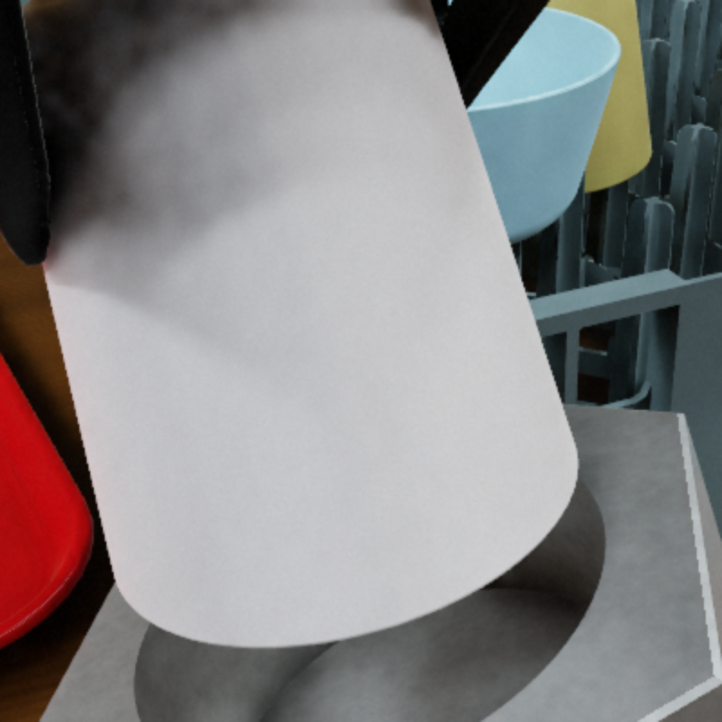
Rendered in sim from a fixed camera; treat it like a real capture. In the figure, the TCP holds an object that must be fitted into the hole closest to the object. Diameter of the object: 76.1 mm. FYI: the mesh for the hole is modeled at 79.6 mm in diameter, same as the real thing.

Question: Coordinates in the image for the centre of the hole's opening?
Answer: [360, 585]
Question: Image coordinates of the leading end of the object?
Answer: [342, 495]
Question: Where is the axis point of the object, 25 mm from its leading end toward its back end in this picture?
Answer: [304, 358]
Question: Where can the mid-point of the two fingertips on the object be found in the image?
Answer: [237, 163]
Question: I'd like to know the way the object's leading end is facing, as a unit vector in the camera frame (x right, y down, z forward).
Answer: [0.23, 0.89, 0.39]
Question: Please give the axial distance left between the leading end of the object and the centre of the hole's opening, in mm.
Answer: 12.6 mm
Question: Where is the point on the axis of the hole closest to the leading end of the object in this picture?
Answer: [332, 524]
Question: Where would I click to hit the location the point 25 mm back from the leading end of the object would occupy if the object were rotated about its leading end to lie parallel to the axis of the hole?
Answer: [283, 366]
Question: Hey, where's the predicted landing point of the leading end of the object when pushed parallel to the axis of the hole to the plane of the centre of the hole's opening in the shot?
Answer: [369, 555]
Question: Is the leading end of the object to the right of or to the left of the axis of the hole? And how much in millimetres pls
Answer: Right, 3.4 mm
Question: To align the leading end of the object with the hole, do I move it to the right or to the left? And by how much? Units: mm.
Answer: Left, 3.4 mm
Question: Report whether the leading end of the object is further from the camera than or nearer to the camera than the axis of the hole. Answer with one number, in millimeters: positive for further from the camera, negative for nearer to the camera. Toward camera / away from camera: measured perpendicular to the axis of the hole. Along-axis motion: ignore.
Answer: 6.7
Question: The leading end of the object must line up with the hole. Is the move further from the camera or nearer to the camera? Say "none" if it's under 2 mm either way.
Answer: Nearer
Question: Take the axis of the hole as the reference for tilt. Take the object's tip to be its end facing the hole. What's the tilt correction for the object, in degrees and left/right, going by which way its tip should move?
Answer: 8° right
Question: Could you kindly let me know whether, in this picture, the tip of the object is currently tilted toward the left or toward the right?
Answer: The tip is tilted toward the left.
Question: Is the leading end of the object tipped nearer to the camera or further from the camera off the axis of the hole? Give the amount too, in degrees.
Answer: 0°
